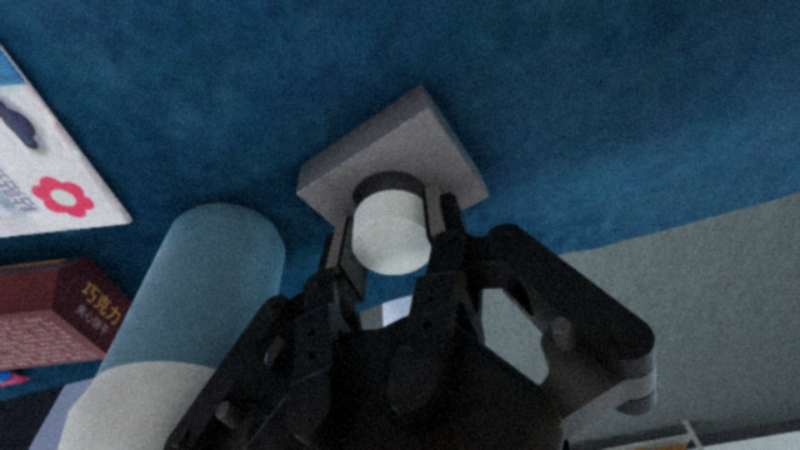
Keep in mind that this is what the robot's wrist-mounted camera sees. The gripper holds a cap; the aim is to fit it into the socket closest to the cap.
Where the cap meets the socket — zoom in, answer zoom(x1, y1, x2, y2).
zoom(330, 130, 480, 280)
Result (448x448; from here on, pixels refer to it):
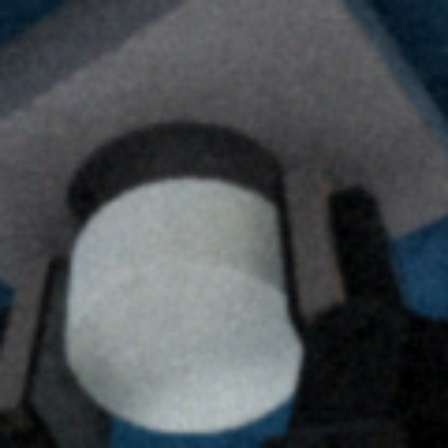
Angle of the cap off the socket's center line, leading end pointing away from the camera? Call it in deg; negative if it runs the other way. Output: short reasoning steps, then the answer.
Leading end at (189, 273)
10 mm back along its center line: (190, 317)
If it were straight, that would be at (193, 319)
The difference has a component of 1.4 px toward the camera
At about 4.81 px/mm, that's 1.4 / 4.81 = 0.3 mm
Its tail end leans asin(0.3 / 10) = 2° that way, so its leading end points away from the camera
Answer: 2
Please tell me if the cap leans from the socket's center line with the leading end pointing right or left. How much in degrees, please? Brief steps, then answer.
Leading end at (189, 273)
10 mm back along its center line: (190, 317)
If it were straight, that would be at (193, 319)
The difference has a component of 3.2 px left
At about 6.79 px/mm, that's 3.2 / 6.79 = 0.5 mm
Its tail end leans asin(0.5 / 10) = 3° that way, so its leading end points right
Answer: 3° right
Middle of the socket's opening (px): (179, 217)
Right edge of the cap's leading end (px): (306, 266)
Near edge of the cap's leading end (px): (180, 178)
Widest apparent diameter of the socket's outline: 234 px
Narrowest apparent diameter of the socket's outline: 180 px
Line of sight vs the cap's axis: 41°
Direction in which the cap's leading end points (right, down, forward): [-0.03, -0.66, 0.75]
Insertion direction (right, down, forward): [-0.08, -0.68, 0.73]
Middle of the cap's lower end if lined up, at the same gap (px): (185, 283)
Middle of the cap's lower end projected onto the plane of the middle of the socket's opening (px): (183, 207)
